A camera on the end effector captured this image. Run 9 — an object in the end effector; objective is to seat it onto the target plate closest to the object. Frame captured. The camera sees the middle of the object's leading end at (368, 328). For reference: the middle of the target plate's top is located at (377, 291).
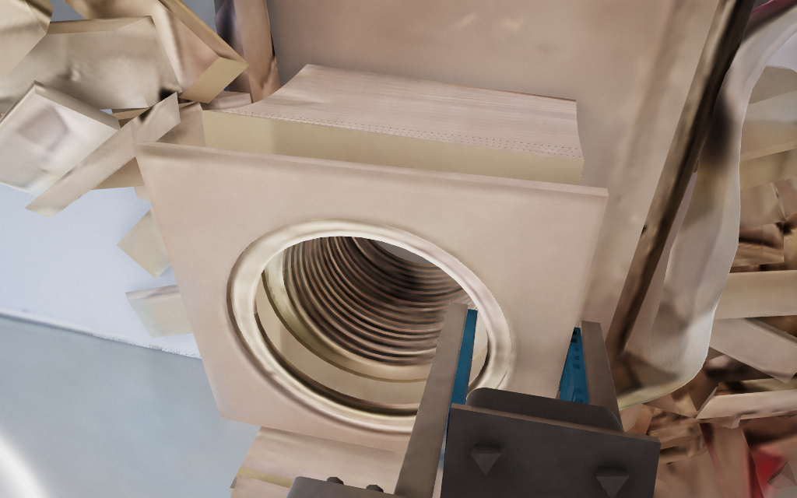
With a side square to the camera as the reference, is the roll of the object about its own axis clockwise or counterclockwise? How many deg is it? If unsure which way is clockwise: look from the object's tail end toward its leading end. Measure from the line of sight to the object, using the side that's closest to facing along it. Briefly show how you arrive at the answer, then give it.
Across its leading end, its midline runs from (193, 301) to (564, 357)
Square to the camera, that would run from (188, 265) to (548, 390)
So it's rolled about 16° counterclockwise
So: Counterclockwise, 16°
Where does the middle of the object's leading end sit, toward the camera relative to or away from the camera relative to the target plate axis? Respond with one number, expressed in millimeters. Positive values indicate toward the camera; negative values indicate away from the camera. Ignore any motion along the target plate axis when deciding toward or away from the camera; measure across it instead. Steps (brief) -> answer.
Leading end at (368, 328), target plate at (377, 291)
Gap along the axis ≈ 28.2 mm
Pushed straight on, it lands at (388, 278)
Its miss has a component of 16.5 px toward the camera
Scale that way ≈ 2.13 px/mm
Offset = 16.5 / 2.13 = 7.7 mm
So: 7.7
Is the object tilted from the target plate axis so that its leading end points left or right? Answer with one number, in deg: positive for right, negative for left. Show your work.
Leading end at (368, 328)
10 mm back along its center line: (360, 351)
If it were straight, that would be at (360, 348)
The difference has a component of 1.4 px right
At about 3.21 px/mm, that's 1.4 / 3.21 = 0.4 mm
Its tail end leans asin(0.4 / 10) = 2° that way, so its leading end points left
So: -2
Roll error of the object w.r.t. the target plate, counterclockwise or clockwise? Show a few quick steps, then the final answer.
Across its leading end, its midline runs from (193, 301) to (564, 357)
Matched to the target plate, that would run from (191, 296) to (563, 362)
So it's rolled about 2° counterclockwise
So: Counterclockwise
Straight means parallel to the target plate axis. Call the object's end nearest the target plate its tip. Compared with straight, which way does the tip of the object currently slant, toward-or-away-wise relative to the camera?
Toward the camera
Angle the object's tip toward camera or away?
away
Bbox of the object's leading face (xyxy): [141, 139, 607, 468]
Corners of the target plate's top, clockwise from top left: (199, 109), (586, 160), (519, 437), (237, 379)
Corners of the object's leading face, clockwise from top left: (141, 139), (607, 186), (536, 468), (228, 411)
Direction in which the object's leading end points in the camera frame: [0.21, -0.62, 0.76]
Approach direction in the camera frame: [0.22, -0.53, 0.82]
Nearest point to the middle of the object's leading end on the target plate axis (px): (356, 341)
